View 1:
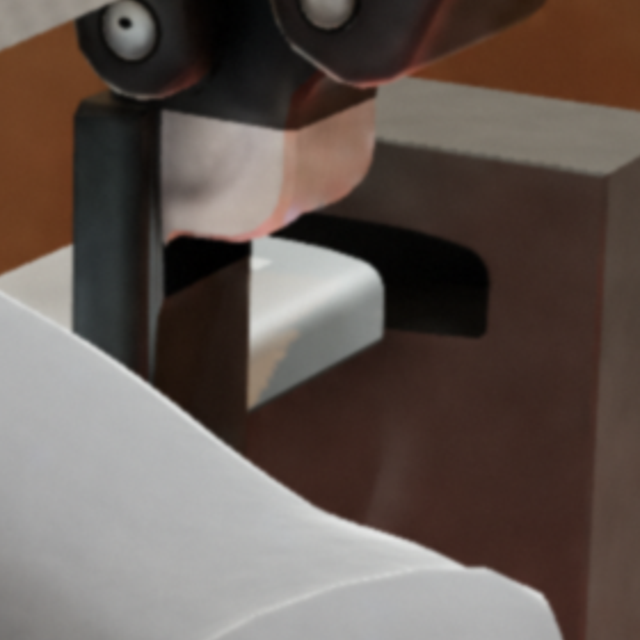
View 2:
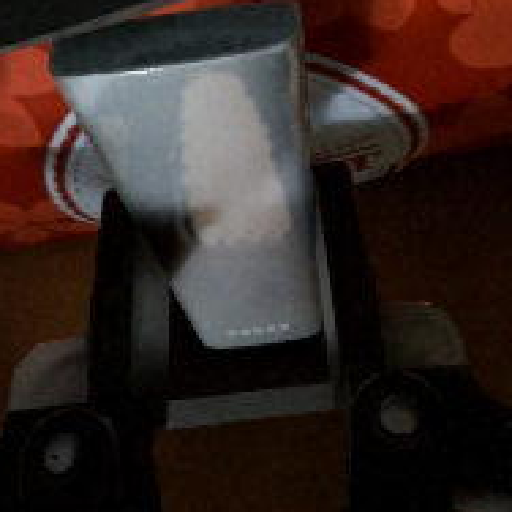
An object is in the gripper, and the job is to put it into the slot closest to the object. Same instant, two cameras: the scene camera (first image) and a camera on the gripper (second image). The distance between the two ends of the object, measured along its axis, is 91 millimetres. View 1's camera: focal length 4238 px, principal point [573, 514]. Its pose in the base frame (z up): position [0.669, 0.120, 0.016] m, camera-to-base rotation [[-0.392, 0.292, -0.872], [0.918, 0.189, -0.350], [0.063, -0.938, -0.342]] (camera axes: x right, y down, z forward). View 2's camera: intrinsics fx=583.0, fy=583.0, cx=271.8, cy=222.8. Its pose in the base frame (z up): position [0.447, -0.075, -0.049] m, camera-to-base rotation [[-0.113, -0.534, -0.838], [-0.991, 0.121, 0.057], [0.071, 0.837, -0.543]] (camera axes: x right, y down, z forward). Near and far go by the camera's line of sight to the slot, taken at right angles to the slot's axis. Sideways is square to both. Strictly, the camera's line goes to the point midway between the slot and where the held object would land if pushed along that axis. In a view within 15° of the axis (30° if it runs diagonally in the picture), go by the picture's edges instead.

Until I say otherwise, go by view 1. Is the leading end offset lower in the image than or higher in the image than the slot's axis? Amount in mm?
Higher, 4 mm
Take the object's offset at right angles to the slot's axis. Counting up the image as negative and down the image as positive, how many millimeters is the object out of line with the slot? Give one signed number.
-4 mm
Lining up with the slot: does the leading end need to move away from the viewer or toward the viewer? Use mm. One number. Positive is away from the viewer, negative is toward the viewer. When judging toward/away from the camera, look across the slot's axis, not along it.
-4
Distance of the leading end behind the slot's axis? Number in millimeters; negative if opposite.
4
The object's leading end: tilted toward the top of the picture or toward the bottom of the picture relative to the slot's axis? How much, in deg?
Down, 1°
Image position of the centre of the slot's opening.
[343, 270]
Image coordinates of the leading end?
[246, 279]
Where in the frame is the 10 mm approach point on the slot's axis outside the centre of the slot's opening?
[299, 294]
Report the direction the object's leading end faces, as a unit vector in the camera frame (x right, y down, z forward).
[0.40, -0.28, 0.87]
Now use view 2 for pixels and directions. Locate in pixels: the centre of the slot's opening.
[244, 341]
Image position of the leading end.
[261, 326]
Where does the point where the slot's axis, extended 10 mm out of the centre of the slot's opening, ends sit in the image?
[238, 326]
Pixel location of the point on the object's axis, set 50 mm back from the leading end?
[229, 221]
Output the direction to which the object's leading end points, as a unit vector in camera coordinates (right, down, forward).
[0.10, 0.53, 0.84]
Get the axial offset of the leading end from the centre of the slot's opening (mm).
10 mm
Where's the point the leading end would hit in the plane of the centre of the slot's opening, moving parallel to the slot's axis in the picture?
[266, 341]
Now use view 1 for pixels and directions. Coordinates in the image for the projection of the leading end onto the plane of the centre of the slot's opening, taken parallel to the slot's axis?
[292, 254]
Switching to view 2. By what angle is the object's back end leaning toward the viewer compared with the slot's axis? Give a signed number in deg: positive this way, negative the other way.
1
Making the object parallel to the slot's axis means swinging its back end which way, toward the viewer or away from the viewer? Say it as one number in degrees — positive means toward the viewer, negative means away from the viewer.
-1
